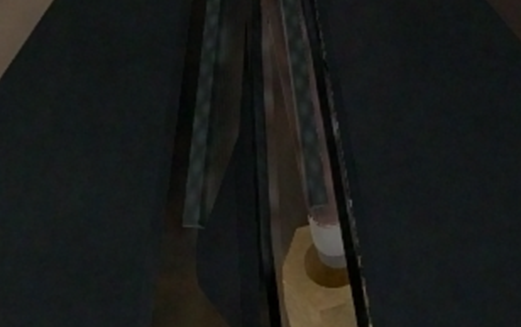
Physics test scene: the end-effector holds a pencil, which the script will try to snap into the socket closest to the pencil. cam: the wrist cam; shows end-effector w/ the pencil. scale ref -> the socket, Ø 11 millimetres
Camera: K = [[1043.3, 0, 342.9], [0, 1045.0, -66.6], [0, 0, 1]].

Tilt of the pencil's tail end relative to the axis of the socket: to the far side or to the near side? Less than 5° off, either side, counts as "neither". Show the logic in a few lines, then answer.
If it were straight, the pencil would be seen about 36° from end-on
It's seen about 28° from end-on
Its tail end leans 36 - 28 = 8° to the near side, so its leading end points to the far side
Final answer: near side
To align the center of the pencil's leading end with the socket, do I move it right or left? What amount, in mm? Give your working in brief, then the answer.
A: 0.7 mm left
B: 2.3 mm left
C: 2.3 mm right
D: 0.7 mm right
Leading end at (338, 251), socket at (335, 259)
Gap along the axis ≈ 2.5 mm
Pushed straight in, it lands at (339, 260)
Its miss has a component of 4.1 px right
Scale that way ≈ 5.84 px/mm
Offset = 4.1 / 5.84 = 0.7 mm
Final answer: A
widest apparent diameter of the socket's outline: 65 px
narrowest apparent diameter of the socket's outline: 54 px
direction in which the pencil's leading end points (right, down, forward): [0.08, 0.69, 0.72]
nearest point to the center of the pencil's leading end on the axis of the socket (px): (334, 251)
